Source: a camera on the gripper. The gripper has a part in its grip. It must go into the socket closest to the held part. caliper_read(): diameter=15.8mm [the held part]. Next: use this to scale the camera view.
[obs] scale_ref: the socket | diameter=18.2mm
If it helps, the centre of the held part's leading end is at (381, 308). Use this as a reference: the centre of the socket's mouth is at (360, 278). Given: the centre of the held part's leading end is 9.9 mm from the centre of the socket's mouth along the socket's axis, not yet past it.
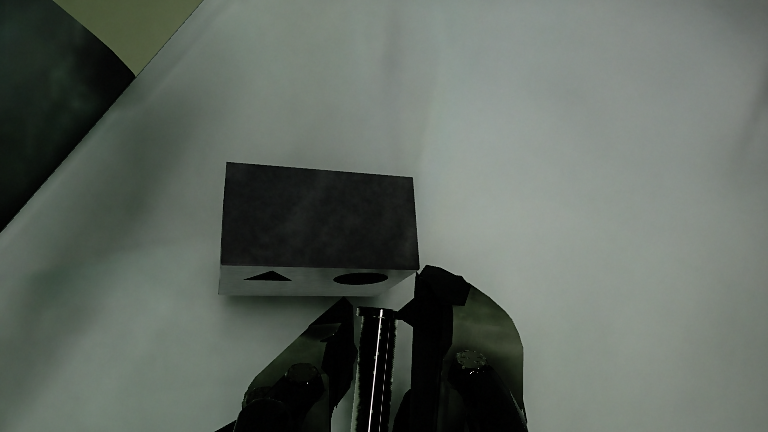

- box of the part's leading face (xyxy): [357, 306, 404, 311]
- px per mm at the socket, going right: 3.0
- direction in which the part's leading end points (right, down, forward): [0.09, -0.97, 0.20]
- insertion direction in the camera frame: [-0.05, -0.94, 0.33]
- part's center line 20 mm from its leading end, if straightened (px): (384, 371)
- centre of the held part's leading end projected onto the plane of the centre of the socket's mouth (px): (379, 279)
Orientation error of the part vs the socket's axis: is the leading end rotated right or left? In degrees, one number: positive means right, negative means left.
8
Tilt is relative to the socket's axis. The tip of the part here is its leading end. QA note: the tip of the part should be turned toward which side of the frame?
Left
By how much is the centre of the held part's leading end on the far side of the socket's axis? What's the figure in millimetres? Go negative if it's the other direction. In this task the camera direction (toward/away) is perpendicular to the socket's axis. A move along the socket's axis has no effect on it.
2.1
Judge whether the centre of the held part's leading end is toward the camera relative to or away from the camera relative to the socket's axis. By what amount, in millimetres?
2.1 mm away
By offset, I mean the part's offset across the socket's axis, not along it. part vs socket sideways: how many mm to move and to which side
6.3 mm, left
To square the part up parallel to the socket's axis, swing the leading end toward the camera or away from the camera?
away
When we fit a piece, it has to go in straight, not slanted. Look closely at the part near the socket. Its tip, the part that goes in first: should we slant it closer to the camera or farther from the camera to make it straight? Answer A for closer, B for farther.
B
